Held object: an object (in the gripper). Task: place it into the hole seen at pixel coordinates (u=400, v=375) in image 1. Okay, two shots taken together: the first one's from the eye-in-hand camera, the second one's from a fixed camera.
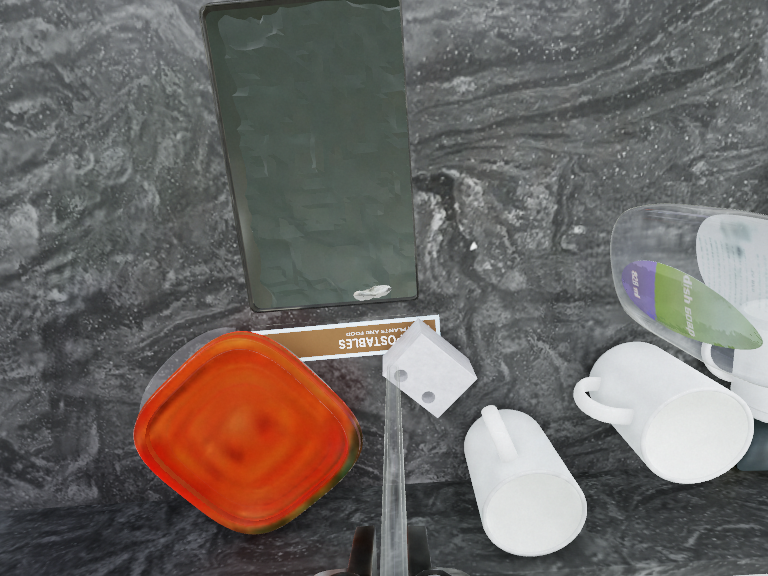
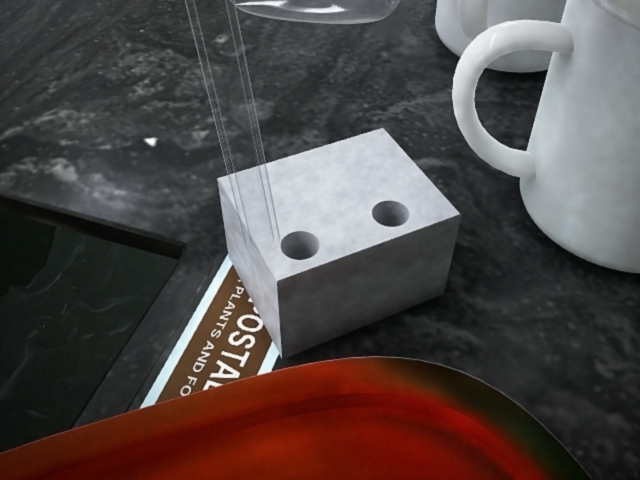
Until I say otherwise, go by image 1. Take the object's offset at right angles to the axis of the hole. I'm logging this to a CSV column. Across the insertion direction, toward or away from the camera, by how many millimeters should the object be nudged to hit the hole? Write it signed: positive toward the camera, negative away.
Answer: -8.8

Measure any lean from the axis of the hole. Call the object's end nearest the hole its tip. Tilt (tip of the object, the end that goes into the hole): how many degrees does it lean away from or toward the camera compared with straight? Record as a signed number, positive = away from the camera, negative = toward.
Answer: 6°

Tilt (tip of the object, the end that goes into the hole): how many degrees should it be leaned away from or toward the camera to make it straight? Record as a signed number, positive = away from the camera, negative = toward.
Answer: -6°

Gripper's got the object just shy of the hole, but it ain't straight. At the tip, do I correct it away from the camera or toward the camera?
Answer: Toward

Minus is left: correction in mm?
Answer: 6.0 mm

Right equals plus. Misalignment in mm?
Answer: -6.0 mm

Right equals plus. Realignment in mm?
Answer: 6.0 mm
